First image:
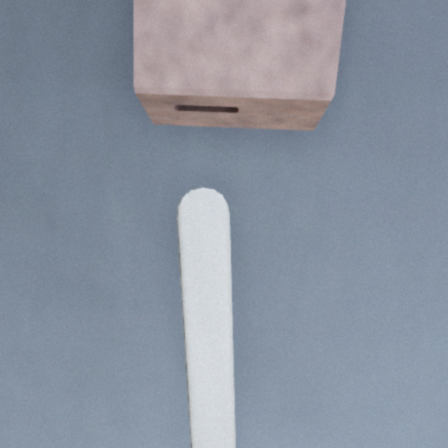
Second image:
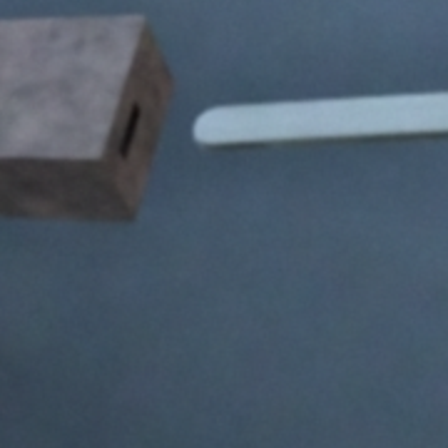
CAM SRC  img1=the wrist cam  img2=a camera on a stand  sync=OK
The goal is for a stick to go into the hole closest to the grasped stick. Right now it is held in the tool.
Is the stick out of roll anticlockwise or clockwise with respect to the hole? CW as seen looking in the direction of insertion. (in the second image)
Clockwise

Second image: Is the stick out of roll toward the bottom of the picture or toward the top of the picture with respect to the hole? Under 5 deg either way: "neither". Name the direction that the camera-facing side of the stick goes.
Up

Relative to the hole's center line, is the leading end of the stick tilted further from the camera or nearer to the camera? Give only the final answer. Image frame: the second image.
Nearer

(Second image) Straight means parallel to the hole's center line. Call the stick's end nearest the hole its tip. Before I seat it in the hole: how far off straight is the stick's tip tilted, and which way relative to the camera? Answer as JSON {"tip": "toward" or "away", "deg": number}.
{"tip": "toward", "deg": 4}

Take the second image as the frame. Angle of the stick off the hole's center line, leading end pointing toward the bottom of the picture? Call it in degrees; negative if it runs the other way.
4

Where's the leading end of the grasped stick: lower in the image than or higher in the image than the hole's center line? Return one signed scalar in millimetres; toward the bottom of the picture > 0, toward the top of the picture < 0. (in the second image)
-0.2

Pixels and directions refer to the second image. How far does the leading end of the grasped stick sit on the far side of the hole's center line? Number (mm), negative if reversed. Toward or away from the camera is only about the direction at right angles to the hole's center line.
-0.4
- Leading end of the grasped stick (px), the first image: (201, 188)
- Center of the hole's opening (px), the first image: (206, 108)
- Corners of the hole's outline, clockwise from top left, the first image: (172, 104), (238, 107), (238, 112), (175, 110)
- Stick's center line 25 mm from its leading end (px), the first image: (210, 390)
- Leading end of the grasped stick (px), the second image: (194, 130)
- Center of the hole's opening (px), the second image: (130, 130)
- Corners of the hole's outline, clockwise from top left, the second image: (134, 99), (140, 111), (125, 162), (119, 151)
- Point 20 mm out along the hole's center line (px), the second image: (296, 132)
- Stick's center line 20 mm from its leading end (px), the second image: (369, 119)
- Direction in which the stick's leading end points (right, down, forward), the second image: [-0.97, 0.04, 0.26]
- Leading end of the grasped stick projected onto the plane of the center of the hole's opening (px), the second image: (128, 129)
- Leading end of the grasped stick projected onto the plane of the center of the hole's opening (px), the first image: (205, 107)

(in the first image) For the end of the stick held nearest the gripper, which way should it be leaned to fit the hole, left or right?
left

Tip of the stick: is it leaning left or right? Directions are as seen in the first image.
Left.
